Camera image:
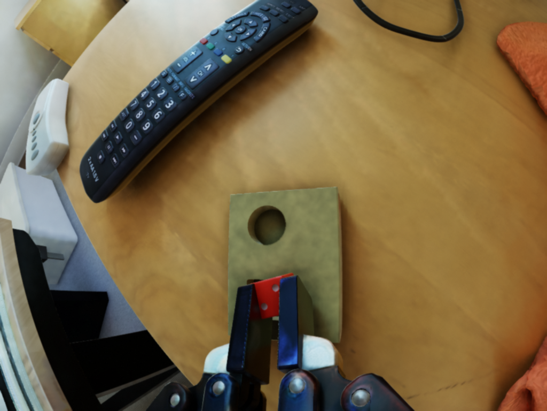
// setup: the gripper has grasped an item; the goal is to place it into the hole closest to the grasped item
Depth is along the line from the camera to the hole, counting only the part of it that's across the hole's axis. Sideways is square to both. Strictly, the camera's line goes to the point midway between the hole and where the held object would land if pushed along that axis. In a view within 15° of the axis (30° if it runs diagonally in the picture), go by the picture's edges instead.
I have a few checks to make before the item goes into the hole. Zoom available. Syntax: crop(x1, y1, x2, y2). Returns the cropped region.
crop(230, 230, 340, 340)
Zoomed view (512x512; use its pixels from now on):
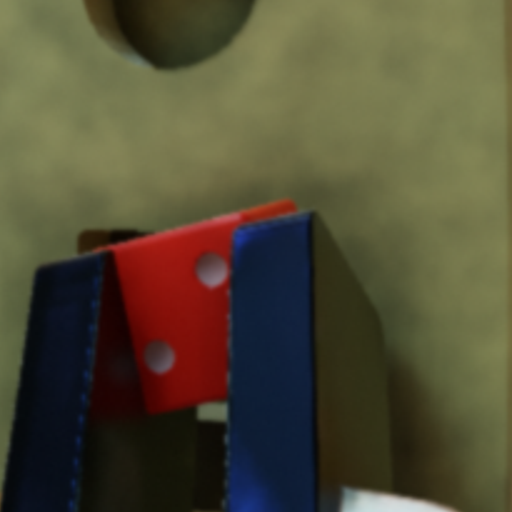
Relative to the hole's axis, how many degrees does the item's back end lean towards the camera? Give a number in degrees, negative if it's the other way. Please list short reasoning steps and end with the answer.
If it were straight, the item would be seen about 16° from end-on
It's seen about 20° from end-on
Its back end leans 20 - 16 = 4° farther from the camera, so its leading end points closer to the camera
Final answer: -4
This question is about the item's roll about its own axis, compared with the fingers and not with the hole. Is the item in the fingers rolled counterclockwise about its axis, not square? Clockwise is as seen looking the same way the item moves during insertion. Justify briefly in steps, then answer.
Across its leading end, its midline runs from [221, 216] to [263, 368]
Square in the fingers, that would run from [225, 215] to [258, 369]
So it's rolled about 3° counterclockwise
Final answer: yes
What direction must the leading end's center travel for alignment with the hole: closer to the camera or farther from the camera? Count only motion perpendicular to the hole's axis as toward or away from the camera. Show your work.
Leading end at [242, 293], hole at [166, 325]
Gap along the axis ≈ 2.1 mm
Pushed straight in, it lands at [247, 291]
Its miss has a component of 88.4 px closer to the camera
Scale that way ≈ 9.65 px/mm
Offset = 88.4 / 9.65 = 9.2 mm
Final answer: farther
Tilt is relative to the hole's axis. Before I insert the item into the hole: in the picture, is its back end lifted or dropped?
Dropped
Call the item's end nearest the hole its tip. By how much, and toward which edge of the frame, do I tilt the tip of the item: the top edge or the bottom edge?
2° toward the bottom edge
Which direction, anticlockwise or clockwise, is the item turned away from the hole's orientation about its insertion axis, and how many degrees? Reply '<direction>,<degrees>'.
anticlockwise,15
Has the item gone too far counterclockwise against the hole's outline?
Yes
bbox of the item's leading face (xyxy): [150, 196, 338, 384]
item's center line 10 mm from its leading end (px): [207, 309]
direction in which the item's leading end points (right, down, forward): [0.34, 0.15, 0.93]
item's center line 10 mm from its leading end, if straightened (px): [214, 303]
